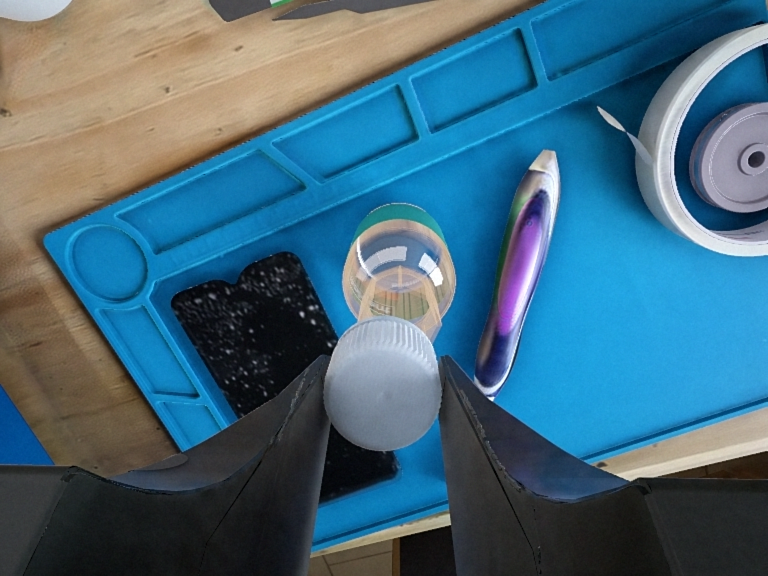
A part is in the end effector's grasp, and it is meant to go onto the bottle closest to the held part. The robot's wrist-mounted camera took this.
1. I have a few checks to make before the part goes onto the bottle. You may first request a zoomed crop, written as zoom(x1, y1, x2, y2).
zoom(270, 250, 500, 480)
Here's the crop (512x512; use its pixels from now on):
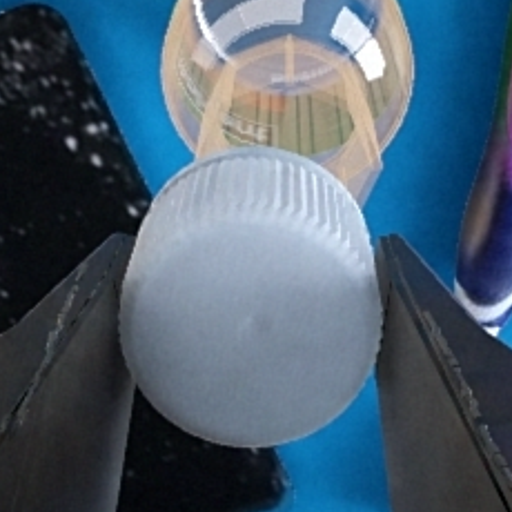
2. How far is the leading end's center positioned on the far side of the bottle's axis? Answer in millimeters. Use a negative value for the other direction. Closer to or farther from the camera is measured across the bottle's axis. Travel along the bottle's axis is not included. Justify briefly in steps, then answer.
Leading end at (254, 257), bottle at (288, 166)
Gap along the axis ≈ 9.8 mm
Pushed straight on, it lands at (255, 224)
Its miss has a component of 59.2 px to the far side
Scale that way ≈ 6.34 px/mm
Offset = 59.2 / 6.34 = 9.3 mm
Answer: 9.3
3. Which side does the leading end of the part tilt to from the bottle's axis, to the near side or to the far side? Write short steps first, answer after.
Leading end at (254, 257)
20 mm back along its center line: (249, 321)
If it were straight, that would be at (250, 338)
The difference has a component of 16.3 px to the near side
At about 7.28 px/mm, that's 16.3 / 7.28 = 2.2 mm
Its back end leans asin(2.2 / 20) = 6° that way, so its leading end points to the far side
Answer: Far side
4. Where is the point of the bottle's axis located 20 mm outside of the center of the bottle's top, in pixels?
(288, 230)
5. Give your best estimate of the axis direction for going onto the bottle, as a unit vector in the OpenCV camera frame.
[0.02, -0.34, 0.94]
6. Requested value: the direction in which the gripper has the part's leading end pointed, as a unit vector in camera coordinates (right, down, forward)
[0.03, -0.23, 0.97]
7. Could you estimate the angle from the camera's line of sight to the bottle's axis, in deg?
24
